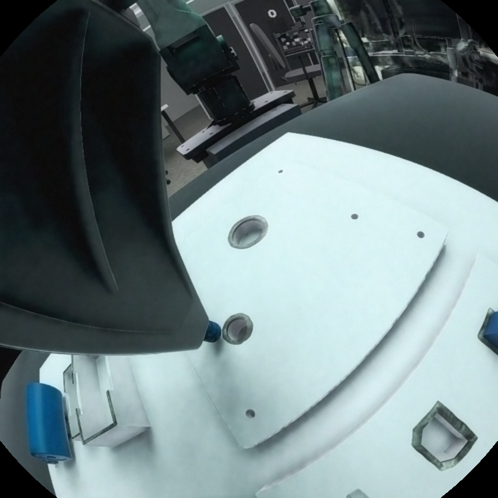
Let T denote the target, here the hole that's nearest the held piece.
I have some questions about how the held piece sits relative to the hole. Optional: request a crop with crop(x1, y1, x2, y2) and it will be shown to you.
crop(180, 290, 280, 390)
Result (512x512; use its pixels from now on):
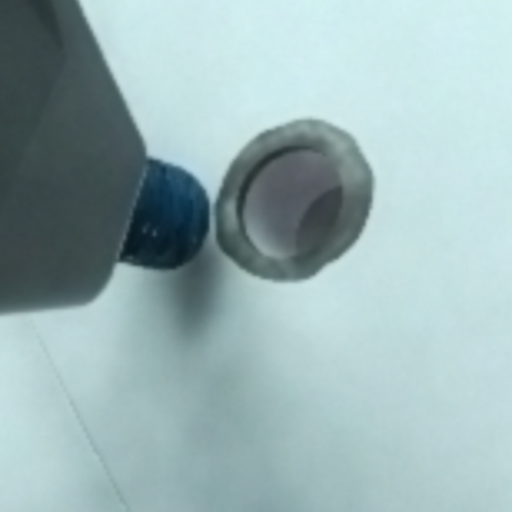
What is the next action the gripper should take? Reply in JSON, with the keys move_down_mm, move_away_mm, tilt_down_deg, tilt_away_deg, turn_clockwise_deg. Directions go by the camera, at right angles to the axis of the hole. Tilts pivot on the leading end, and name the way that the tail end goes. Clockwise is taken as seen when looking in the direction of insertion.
{"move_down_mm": -5.7, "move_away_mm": -6.5, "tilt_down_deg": -7, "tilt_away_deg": 6, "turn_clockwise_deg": 0}
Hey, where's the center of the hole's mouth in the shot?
(288, 200)
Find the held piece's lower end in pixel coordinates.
(168, 218)
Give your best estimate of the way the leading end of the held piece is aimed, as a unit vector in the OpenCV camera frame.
[0.39, 0.46, 0.80]
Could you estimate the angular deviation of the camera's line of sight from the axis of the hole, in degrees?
33 deg
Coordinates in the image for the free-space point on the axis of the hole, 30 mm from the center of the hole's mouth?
(35, 33)
